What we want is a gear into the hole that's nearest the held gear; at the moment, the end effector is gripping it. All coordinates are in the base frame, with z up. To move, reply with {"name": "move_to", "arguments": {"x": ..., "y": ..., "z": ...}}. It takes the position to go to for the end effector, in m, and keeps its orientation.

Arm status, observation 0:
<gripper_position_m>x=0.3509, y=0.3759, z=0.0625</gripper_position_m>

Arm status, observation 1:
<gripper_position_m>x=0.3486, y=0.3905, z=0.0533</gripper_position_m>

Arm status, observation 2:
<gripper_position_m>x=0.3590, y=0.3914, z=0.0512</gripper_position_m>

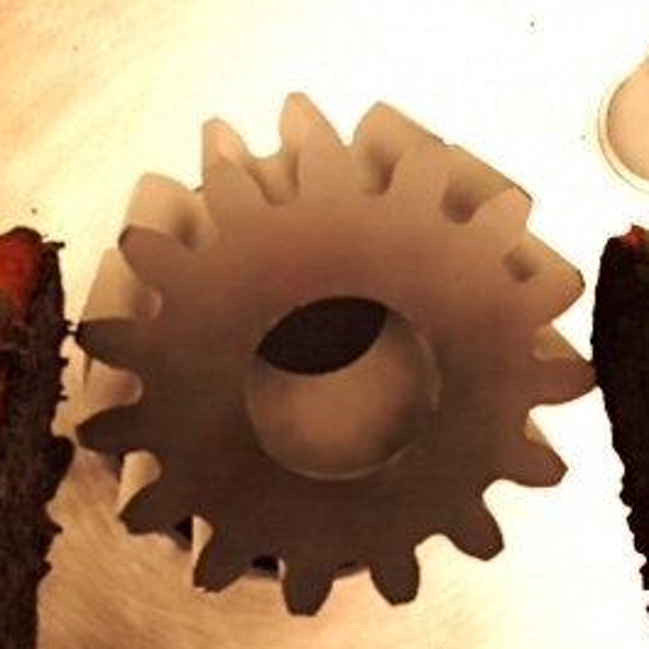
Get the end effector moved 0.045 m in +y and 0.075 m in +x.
{"name": "move_to", "arguments": {"x": 0.4340, "y": 0.4364, "z": 0.0512}}
